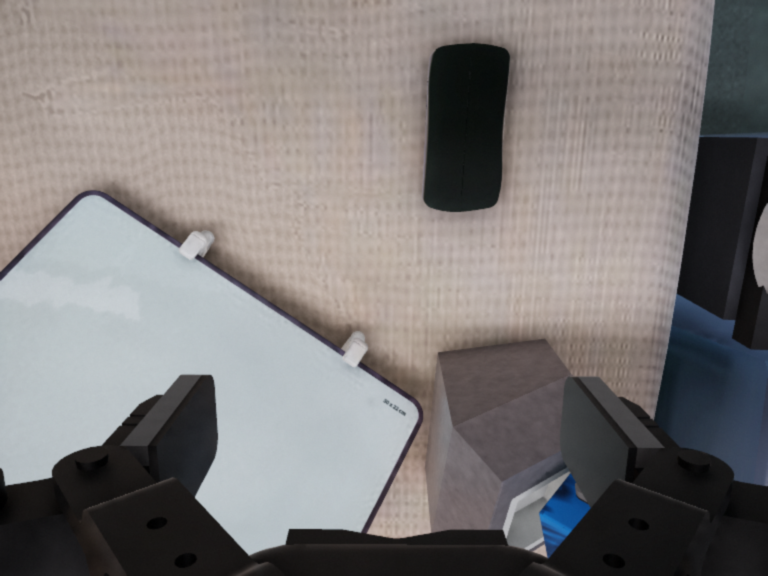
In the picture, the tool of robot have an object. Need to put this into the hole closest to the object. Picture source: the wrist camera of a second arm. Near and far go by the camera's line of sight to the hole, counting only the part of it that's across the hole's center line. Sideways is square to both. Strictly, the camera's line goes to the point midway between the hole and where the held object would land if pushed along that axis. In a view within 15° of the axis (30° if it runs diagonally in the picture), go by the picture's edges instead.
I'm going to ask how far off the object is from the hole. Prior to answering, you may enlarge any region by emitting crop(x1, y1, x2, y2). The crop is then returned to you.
crop(450, 300, 720, 570)
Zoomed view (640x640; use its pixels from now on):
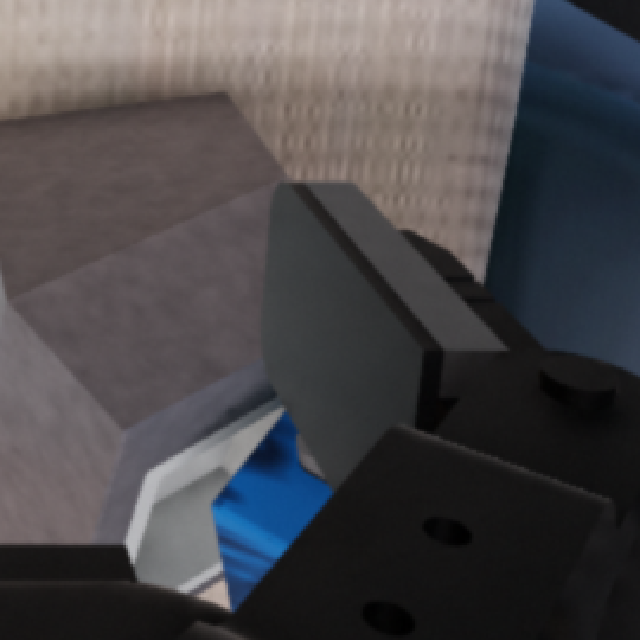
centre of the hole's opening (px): (229, 499)
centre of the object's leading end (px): (296, 497)
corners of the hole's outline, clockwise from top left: (163, 471), (346, 369), (283, 523), (112, 627)
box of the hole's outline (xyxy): [112, 369, 346, 627]
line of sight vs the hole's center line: 72°
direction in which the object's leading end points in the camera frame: [-0.66, -0.21, 0.72]
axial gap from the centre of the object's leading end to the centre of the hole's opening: 0.0176 m
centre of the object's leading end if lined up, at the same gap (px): (276, 550)
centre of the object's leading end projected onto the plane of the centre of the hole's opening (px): (247, 446)
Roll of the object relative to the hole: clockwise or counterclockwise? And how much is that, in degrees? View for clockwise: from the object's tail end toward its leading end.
counterclockwise, 12°
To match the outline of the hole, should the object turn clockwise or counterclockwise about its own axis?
clockwise
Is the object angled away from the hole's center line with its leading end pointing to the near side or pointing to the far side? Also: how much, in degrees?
far side, 7°
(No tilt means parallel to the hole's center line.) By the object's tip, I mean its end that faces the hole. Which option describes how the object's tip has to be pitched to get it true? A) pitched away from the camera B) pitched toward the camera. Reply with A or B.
B
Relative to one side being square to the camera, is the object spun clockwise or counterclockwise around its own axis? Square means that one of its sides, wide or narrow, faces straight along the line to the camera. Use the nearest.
clockwise
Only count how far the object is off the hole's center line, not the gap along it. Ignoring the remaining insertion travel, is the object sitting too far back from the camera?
No.
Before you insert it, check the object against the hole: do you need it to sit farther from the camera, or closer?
Farther
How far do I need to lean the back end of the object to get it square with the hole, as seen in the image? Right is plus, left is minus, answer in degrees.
-18°
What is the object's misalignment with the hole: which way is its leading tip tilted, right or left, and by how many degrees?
Left, 18 degrees
